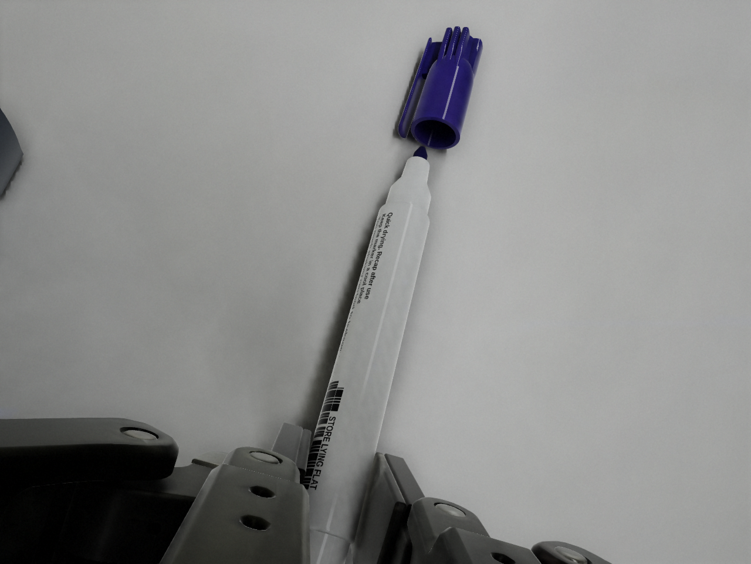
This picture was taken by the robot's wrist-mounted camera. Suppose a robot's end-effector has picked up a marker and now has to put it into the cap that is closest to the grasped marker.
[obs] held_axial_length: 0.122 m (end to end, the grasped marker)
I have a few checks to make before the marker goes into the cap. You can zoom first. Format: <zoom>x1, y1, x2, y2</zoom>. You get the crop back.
<zoom>350, 90, 490, 230</zoom>
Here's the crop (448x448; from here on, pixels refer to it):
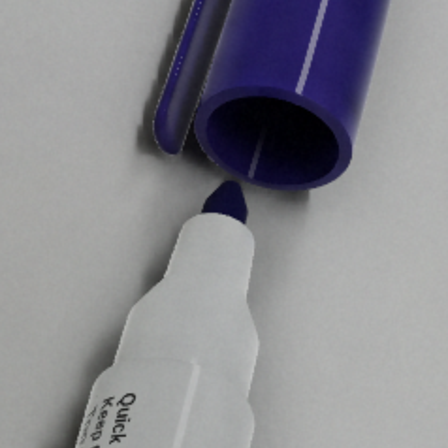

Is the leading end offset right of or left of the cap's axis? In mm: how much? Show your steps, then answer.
Leading end at [232, 183], cap at [272, 142]
Gap along the axis ≈ 4.1 mm
Pushed straight in, it lands at [242, 150]
Its miss has a component of 26.5 px left
Scale that way ≈ 10.26 px/mm
Offset = 26.5 / 10.26 = 2.6 mm
Final answer: left, 2.6 mm

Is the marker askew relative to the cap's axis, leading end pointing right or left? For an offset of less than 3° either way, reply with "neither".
neither

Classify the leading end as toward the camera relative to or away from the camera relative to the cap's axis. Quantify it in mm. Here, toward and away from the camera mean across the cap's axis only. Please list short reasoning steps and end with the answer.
Leading end at [232, 183], cap at [272, 142]
Gap along the axis ≈ 4.1 mm
Pushed straight in, it lands at [242, 150]
Its miss has a component of 16.0 px away from the camera
Scale that way ≈ 6.29 px/mm
Offset = 16.0 / 6.29 = 2.5 mm
Final answer: away, 2.5 mm

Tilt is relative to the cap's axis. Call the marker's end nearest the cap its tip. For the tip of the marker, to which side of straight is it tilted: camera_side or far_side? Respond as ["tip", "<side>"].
["tip", "far_side"]

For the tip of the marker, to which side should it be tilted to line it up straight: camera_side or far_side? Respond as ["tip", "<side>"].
["tip", "camera_side"]
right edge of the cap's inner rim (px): [338, 160]
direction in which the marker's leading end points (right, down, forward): [0.23, -0.83, 0.50]
